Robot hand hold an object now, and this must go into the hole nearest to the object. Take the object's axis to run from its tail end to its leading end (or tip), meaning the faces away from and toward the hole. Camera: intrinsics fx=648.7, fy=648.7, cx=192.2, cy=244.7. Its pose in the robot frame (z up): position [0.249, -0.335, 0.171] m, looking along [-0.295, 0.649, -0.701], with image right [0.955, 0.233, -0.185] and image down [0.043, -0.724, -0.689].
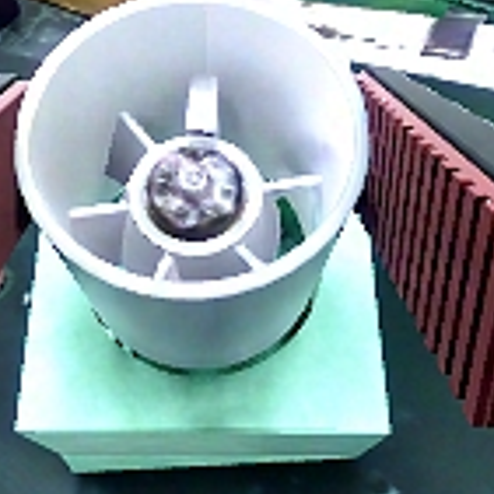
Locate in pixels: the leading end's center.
[198, 252]

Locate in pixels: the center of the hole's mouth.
[202, 259]

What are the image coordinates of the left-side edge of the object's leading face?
[82, 265]

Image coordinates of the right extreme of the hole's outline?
[320, 246]

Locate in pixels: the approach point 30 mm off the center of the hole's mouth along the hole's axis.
[195, 200]

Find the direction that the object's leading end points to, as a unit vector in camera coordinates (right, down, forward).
[0.03, 0.37, 0.93]

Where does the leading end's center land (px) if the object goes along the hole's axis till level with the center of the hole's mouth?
[199, 258]

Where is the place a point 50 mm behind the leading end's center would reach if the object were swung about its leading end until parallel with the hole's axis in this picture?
[184, 131]

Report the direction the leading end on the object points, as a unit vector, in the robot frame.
[-0.23, 0.34, -0.91]

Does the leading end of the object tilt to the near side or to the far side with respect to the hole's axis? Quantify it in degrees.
far side, 3 degrees

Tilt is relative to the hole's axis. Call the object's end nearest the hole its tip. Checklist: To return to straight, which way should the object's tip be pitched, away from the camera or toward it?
The tip should be pitched 3° toward the camera.

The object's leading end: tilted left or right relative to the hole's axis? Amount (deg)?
left, 1 degree

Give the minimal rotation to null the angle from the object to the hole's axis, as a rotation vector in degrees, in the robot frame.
[-3, -2, 0]
